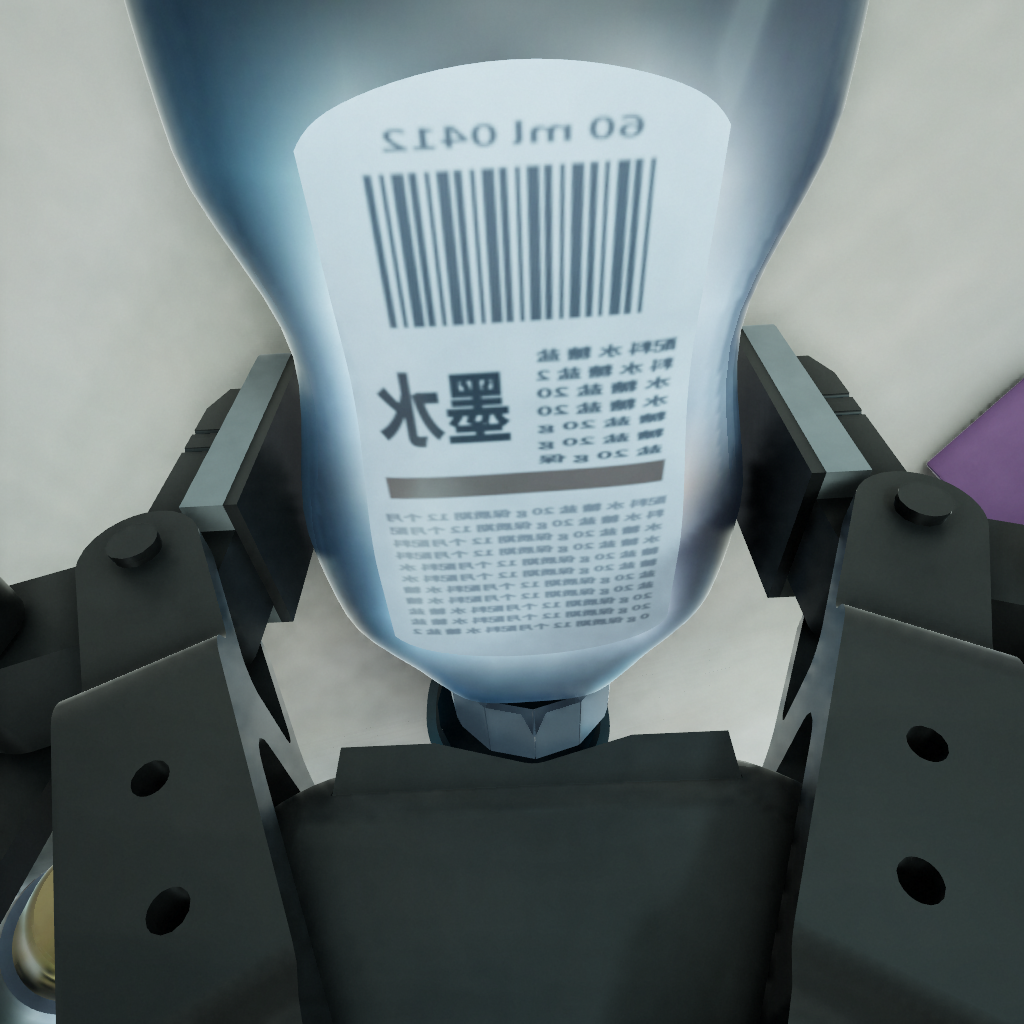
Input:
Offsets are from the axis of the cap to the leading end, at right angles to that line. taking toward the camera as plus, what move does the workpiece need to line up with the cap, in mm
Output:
+4 mm

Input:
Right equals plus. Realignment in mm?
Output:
-2 mm

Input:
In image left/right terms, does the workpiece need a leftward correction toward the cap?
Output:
Yes

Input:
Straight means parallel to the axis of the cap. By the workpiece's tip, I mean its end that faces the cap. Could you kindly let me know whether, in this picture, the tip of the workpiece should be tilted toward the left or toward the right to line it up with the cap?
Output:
The tip should be tilted toward the left.

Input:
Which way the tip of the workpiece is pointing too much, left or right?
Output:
It points too much to the right.

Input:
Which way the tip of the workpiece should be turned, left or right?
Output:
It should be turned to the left.

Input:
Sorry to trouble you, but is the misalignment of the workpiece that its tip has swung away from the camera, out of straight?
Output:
Yes
